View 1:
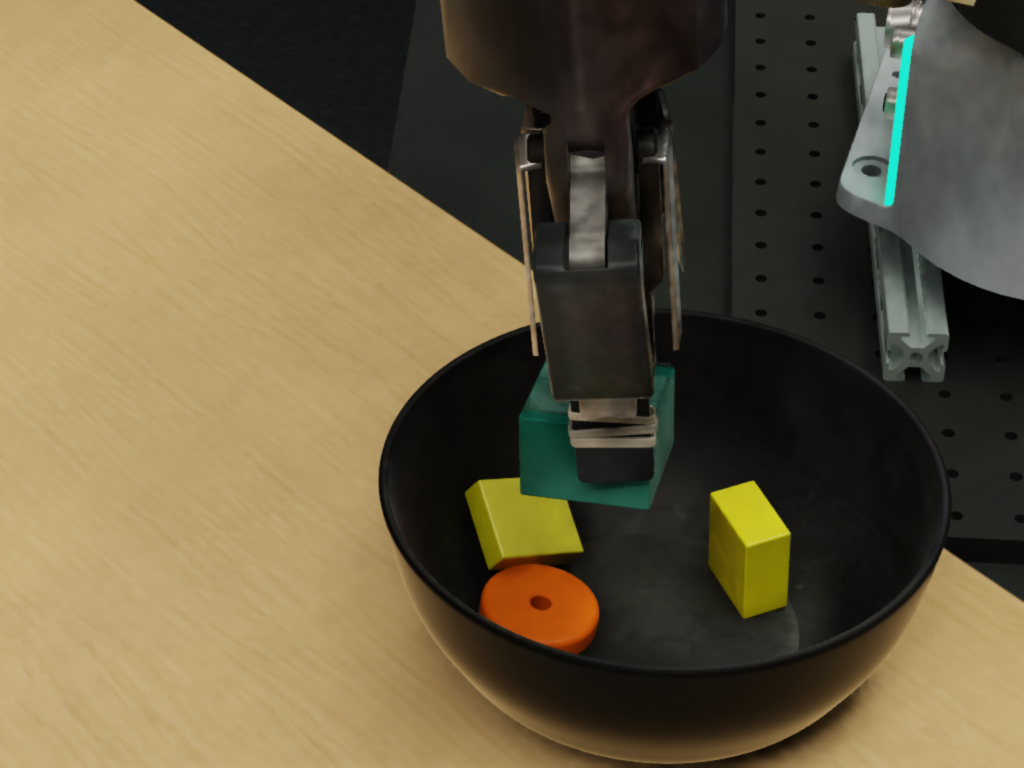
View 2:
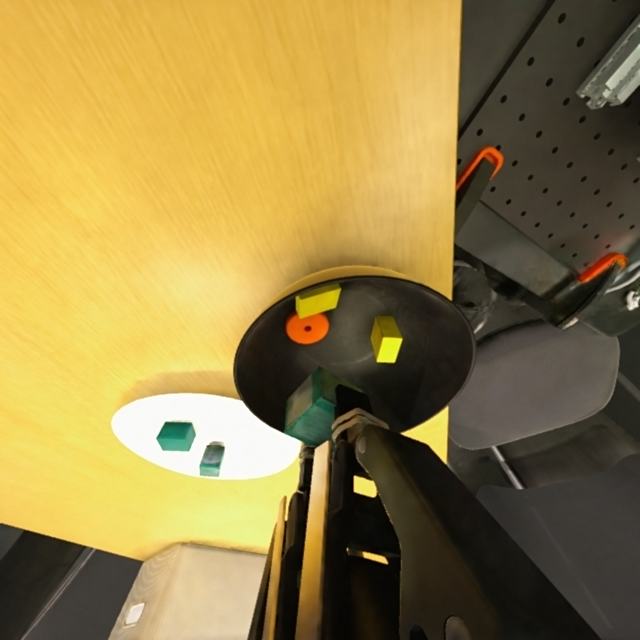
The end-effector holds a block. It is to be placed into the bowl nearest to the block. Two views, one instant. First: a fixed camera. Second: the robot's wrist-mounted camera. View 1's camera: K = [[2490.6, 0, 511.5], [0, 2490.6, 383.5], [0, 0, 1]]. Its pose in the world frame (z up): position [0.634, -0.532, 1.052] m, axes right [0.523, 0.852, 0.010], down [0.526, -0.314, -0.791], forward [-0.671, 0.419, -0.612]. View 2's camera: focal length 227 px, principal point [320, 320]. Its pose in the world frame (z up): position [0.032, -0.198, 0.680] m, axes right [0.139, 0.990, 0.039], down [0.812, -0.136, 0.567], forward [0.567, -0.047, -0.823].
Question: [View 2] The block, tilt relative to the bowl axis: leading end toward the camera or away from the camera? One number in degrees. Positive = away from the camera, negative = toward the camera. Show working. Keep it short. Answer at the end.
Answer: Leading end at [324, 394]
20 mm back along its center line: [327, 419]
If it were straight, that would be at [326, 421]
The difference has a component of 2.1 px toward the camera
At about 0.92 px/mm, that's 2.1 / 0.92 = 2.3 mm
Its rear end leans asin(2.3 / 20) = 7° that way, so its leading end points away from the camera
Answer: +7
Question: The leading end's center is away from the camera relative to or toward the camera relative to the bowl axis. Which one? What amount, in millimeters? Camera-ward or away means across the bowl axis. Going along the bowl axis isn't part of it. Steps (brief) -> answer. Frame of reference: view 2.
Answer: View 2: leading end at [324, 394], bowl at [354, 384]
View 1: leading end at [597, 469], bowl at [664, 475]
Let g be the gap along the axis, d the offset away from view 2's camera, and s the offset to the right in view 2
s ≈ -21.7 mm
In view 2 it looks 3.8 mm out along the axis: 0.78 g + 0.62 d + 0.05 s = 3.8
In view 1 it looks 0.8 mm out along the axis: 0.77 g - 0.51 d + 0.38 s = 0.8
Solving: g = 9.3 mm, d = -3.8 mm
Answer: 3.8 mm toward
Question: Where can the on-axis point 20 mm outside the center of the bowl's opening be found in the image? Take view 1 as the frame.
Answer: [667, 424]
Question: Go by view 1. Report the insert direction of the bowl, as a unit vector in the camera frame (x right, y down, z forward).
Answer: [-0.01, 0.79, 0.61]
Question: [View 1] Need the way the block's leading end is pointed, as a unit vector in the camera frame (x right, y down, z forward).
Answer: [0.02, 0.86, 0.52]
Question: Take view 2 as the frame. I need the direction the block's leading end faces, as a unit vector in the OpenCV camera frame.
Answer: [-0.06, -0.47, 0.88]
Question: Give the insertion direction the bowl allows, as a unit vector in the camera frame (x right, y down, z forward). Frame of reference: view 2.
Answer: [-0.04, -0.57, 0.82]
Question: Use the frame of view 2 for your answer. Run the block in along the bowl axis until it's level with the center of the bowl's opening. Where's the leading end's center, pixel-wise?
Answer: [324, 384]
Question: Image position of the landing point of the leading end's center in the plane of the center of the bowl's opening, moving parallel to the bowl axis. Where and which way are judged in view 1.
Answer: [596, 492]
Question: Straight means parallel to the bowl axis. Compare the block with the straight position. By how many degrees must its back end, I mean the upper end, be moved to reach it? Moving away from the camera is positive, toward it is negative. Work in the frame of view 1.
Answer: -6°
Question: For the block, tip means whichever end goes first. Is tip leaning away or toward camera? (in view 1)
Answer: toward
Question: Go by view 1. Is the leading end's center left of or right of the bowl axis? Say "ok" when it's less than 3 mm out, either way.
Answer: Left
